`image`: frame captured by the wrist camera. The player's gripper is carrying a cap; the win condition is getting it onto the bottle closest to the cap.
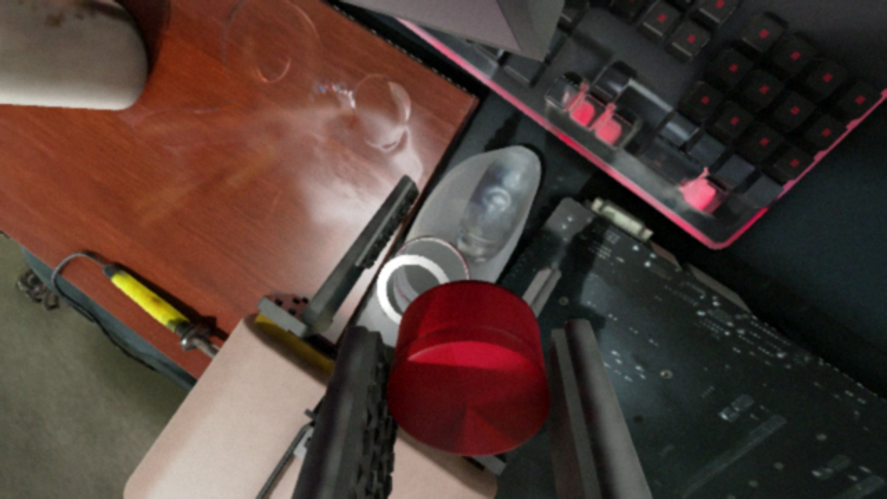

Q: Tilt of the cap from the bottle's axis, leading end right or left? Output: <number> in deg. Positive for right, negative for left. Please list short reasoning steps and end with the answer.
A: Leading end at (469, 338)
10 mm back along its center line: (468, 373)
If it were straight, that would be at (458, 362)
The difference has a component of 10.4 px right
At about 5.08 px/mm, that's 10.4 / 5.08 = 2.0 mm
Its tail end leans asin(2.0 / 10) = 12° that way, so its leading end points left
Answer: -12
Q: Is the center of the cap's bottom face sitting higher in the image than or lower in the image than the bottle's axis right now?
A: higher
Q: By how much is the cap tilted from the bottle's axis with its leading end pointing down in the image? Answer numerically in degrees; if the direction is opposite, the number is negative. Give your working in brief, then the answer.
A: Leading end at (469, 338)
10 mm back along its center line: (468, 373)
If it were straight, that would be at (458, 362)
The difference has a component of 11.0 px down in the image
At about 4.59 px/mm, that's 11.0 / 4.59 = 2.4 mm
Its tail end leans asin(2.4 / 10) = 14° that way, so its leading end points up in the image
Answer: -14
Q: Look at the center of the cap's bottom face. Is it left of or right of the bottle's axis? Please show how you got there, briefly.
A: Leading end at (469, 338), bottle at (413, 293)
Gap along the axis ≈ 34.6 mm
Pushed straight on, it lands at (494, 285)
Its miss has a component of 81.0 px right
Scale that way ≈ 3.22 px/mm
Offset = 81.0 / 3.22 = 25.2 mm
Answer: right
